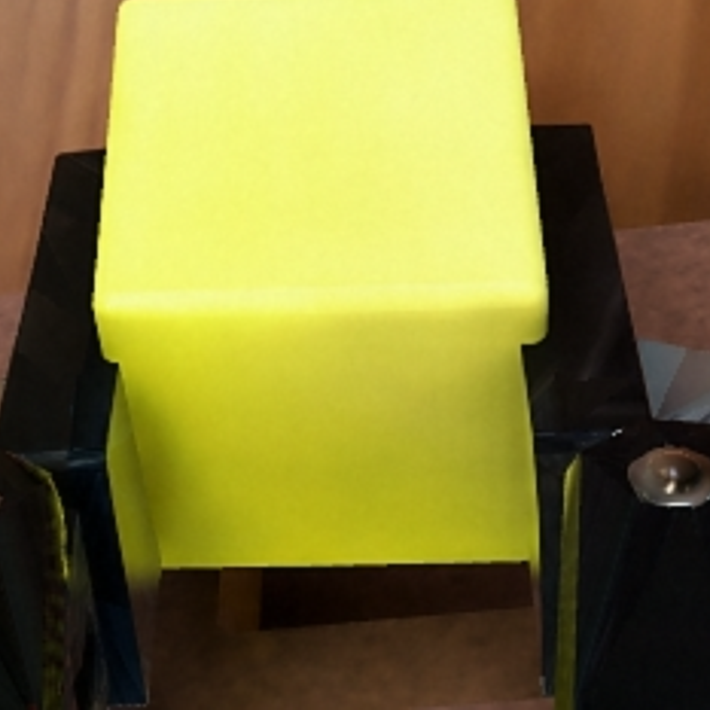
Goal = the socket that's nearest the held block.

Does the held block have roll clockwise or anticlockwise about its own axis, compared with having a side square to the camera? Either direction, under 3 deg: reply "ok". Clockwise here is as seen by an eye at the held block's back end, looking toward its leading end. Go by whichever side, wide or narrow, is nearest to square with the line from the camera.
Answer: ok

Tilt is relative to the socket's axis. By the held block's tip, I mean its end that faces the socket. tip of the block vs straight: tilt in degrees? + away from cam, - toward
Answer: +10.6°

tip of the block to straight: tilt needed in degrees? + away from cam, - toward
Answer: -10.6°

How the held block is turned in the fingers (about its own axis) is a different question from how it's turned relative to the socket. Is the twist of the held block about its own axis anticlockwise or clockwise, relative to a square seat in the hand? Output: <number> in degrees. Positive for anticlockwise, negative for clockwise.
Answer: -0.4

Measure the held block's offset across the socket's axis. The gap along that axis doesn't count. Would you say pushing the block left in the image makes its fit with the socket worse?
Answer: Yes

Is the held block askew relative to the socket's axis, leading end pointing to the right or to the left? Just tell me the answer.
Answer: Left

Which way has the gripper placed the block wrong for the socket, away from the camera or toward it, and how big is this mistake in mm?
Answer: Toward the camera, 6 mm.

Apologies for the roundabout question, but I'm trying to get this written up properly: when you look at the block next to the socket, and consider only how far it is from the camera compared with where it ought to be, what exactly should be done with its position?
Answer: Move it farther from the camera
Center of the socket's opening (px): (412, 462)
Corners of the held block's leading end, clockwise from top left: (161, 257), (513, 249), (545, 569), (137, 575)
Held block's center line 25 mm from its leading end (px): (325, 172)
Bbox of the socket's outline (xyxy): [211, 312, 631, 634]
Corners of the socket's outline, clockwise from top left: (233, 348), (588, 312), (631, 599), (211, 634)
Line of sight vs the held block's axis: 37.8 deg
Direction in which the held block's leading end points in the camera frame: [0.06, 0.76, 0.65]
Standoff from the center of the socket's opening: 0.013 m
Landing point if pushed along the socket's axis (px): (362, 524)
